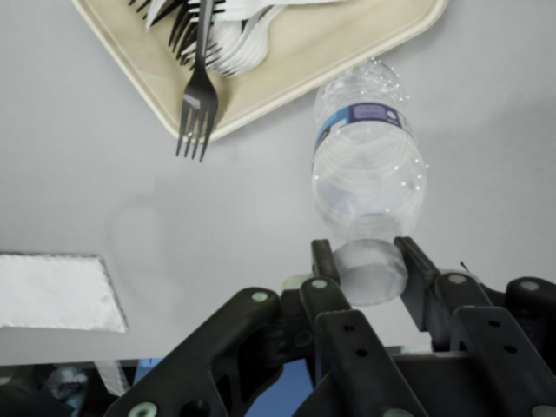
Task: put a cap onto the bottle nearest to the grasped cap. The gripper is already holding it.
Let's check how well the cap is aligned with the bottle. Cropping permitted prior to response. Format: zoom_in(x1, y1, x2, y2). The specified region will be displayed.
zoom_in(250, 140, 420, 310)
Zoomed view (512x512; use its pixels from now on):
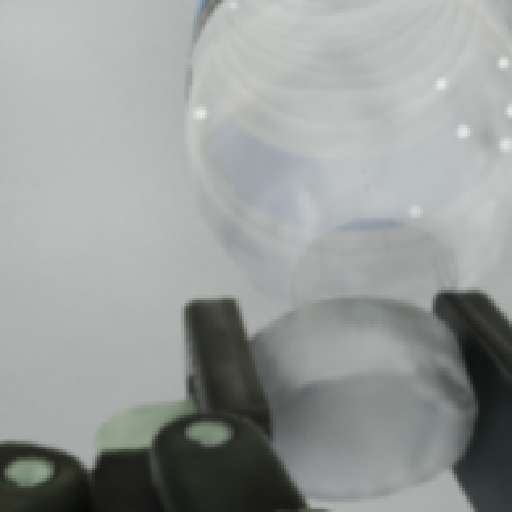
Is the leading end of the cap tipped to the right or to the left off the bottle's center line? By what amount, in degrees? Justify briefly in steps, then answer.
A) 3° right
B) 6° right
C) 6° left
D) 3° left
Leading end at (343, 365)
10 mm back along its center line: (357, 429)
If it were straight, that would be at (347, 419)
The difference has a component of 8.4 px to the right
At about 8.15 px/mm, that's 8.4 / 8.15 = 1.0 mm
Its tail end leans asin(1.0 / 10) = 6° that way, so its leading end points to the left
Final answer: C
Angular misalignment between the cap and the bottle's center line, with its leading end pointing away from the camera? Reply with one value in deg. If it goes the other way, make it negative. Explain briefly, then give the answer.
Leading end at (343, 365)
10 mm back along its center line: (357, 429)
If it were straight, that would be at (347, 419)
The difference has a component of 11.9 px further from the camera
At about 5.79 px/mm, that's 11.9 / 5.79 = 2.1 mm
Its tail end leans asin(2.1 / 10) = 12° that way, so its leading end points nearer to the camera
Final answer: -12
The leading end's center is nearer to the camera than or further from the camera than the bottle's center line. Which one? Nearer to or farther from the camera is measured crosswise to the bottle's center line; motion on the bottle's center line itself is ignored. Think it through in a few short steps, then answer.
Leading end at (343, 365), bottle at (378, 323)
Gap along the axis ≈ 16.9 mm
Pushed straight on, it lands at (337, 286)
Its miss has a component of 39.6 px nearer to the camera
Scale that way ≈ 5.4 px/mm
Offset = 39.6 / 5.4 = 7.3 mm
Final answer: Nearer
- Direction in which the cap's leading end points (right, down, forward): [-0.02, -0.71, 0.71]
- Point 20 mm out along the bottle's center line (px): (389, 420)
